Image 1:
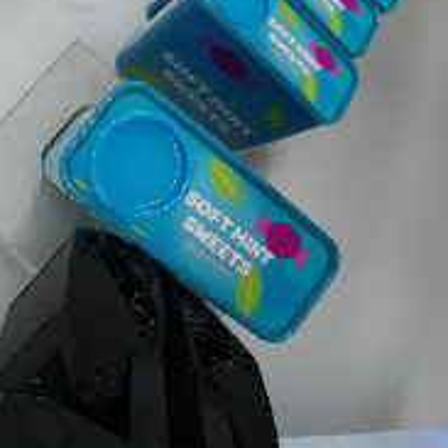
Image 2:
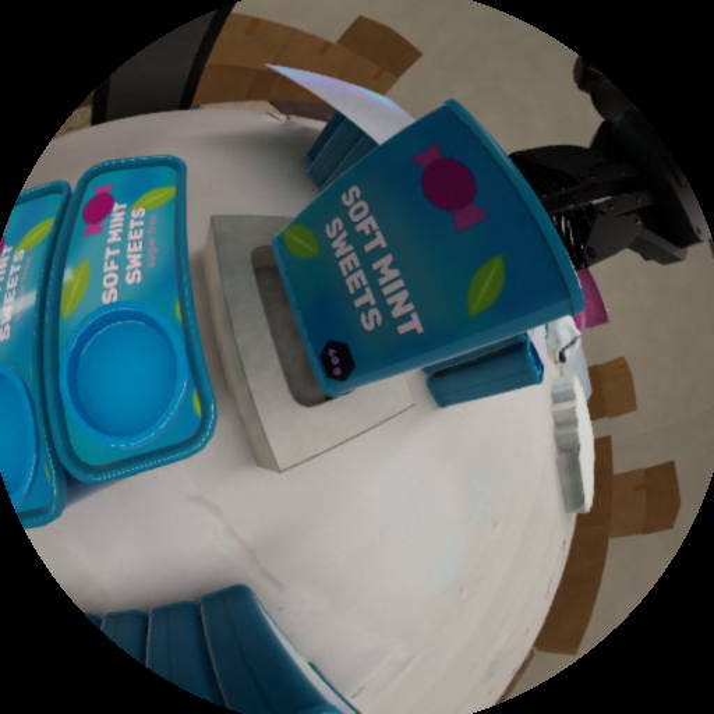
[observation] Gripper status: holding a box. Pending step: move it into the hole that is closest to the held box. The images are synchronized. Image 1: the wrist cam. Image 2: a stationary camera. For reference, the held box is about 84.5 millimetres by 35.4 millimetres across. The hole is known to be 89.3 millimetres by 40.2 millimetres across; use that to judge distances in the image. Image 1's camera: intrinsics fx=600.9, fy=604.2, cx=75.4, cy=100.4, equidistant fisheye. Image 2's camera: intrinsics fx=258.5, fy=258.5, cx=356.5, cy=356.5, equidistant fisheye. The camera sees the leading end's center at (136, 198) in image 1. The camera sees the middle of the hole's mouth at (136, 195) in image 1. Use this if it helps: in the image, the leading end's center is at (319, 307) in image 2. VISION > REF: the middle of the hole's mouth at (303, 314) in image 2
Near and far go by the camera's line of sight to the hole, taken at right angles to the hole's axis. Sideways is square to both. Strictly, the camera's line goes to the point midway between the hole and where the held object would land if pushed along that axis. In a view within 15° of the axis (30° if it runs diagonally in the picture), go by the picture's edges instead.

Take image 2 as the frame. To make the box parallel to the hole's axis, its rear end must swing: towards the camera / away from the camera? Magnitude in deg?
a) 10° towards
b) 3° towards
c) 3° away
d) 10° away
a

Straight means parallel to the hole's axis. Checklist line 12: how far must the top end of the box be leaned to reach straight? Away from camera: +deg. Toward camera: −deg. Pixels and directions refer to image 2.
-10°

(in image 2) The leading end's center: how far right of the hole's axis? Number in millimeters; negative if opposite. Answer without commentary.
3.5

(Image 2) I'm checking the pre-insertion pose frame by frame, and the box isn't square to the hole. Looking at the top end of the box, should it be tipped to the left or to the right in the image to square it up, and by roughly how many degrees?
To the left, about 9°

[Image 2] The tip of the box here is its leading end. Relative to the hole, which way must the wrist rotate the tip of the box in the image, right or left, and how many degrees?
Right, 9 degrees

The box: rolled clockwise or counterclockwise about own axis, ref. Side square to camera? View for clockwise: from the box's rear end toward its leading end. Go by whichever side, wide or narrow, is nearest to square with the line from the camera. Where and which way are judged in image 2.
Clockwise

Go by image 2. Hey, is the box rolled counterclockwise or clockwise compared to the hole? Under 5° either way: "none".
none

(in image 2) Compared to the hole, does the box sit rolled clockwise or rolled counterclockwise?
Counterclockwise

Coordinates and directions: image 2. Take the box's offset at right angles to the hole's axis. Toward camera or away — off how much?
3.0 mm away from the camera.

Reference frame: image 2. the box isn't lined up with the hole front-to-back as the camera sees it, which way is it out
back, away from the camera
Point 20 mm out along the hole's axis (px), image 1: (154, 190)
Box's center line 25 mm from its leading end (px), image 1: (149, 202)
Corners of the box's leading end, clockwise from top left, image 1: (85, 104), (233, 224), (185, 288), (32, 169)
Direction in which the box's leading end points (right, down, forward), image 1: [-0.10, 0.10, 0.99]
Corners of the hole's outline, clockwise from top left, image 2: (247, 245), (311, 245), (364, 387), (297, 412)
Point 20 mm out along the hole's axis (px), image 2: (321, 295)
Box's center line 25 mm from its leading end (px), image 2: (357, 283)
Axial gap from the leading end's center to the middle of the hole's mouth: 9.2 mm
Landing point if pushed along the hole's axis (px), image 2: (311, 315)
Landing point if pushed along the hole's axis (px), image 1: (128, 200)
